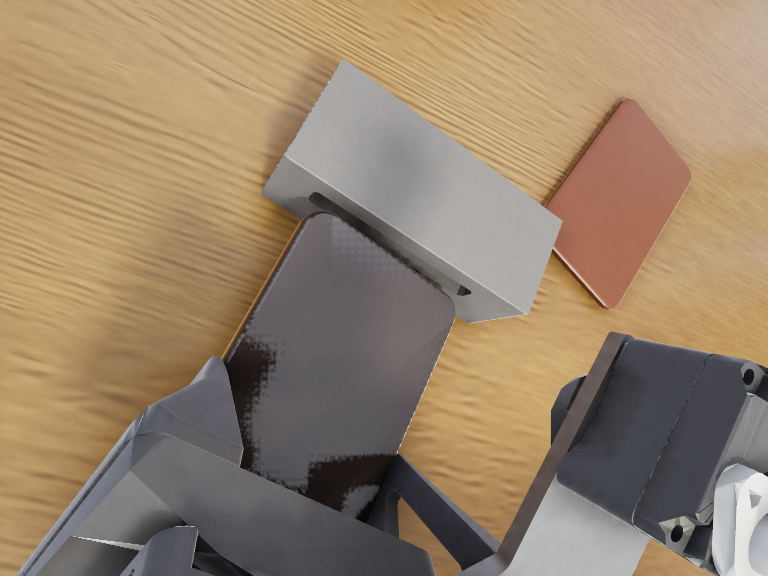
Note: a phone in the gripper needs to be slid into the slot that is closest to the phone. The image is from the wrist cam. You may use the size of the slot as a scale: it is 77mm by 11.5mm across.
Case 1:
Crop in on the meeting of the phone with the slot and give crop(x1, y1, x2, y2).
crop(120, 30, 580, 490)
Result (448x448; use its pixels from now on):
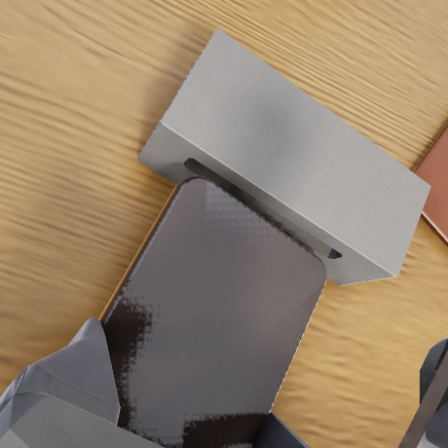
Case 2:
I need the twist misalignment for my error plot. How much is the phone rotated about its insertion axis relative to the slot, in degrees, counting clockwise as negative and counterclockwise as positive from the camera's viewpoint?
-6°
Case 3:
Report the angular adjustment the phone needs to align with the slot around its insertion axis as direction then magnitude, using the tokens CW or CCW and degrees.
CCW 6
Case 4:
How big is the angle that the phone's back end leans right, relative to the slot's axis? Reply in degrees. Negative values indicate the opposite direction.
-1
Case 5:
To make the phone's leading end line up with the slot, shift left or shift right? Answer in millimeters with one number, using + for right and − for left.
-0.8
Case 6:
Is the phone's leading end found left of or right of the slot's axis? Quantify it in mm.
right, 0.8 mm
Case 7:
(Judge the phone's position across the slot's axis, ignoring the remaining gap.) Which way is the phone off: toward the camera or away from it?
Toward the camera, 5.1 mm.
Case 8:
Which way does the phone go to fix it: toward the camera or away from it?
Away from the camera, 5.1 mm.
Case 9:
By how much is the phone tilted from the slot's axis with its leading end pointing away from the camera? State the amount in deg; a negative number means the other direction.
-1
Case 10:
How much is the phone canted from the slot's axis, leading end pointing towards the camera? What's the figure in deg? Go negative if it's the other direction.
1
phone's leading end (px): [263, 221]
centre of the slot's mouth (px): [265, 211]
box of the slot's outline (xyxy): [181, 156, 344, 259]
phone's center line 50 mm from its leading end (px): [206, 333]
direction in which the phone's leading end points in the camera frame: [0.42, -0.85, 0.31]
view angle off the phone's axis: 69°
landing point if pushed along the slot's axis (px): [269, 208]
